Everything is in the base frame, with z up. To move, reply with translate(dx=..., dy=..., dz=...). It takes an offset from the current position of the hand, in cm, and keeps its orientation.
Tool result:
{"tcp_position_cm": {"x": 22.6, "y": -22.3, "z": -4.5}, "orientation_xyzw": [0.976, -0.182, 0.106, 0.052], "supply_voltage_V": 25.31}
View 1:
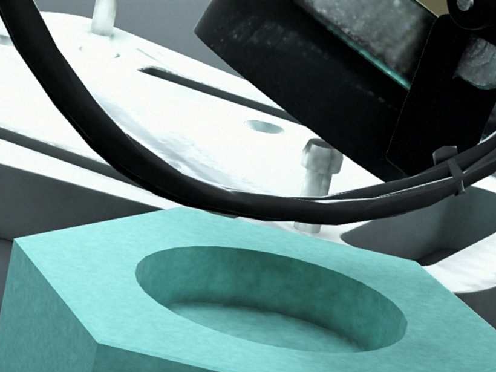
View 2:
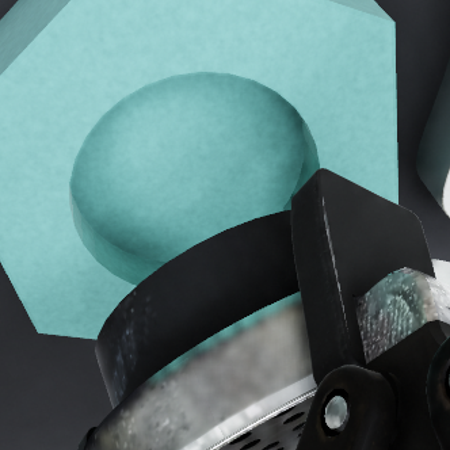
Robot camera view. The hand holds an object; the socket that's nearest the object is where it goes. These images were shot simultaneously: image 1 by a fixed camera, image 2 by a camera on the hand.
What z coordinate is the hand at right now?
-4.5 cm

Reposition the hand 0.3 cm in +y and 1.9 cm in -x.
translate(dx=-1.9, dy=0.3, dz=0.0)

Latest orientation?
[0.976, -0.182, 0.106, 0.052]
